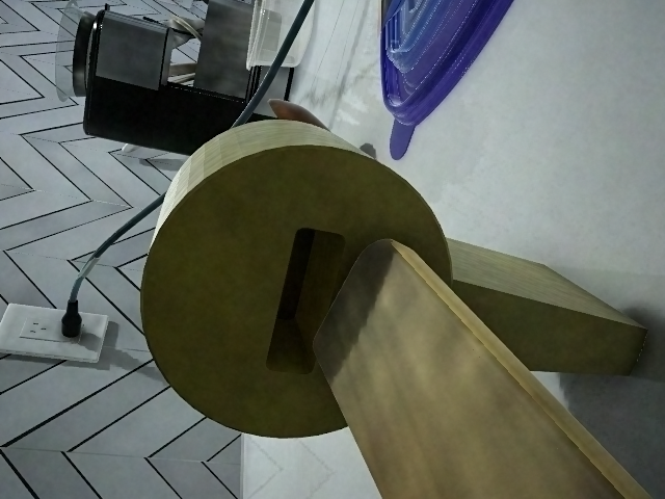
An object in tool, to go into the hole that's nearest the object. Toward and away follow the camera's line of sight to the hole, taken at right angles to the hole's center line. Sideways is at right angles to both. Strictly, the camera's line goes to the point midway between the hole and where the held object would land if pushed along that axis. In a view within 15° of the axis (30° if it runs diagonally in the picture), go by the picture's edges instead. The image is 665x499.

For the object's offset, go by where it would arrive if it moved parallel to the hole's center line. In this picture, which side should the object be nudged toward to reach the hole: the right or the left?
It should be nudged toward the left.
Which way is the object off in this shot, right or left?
It's off to the right.
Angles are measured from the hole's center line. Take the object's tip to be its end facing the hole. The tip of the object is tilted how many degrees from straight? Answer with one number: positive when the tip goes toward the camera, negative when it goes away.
+3°
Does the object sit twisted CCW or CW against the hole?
It sits twisted 16° CW.
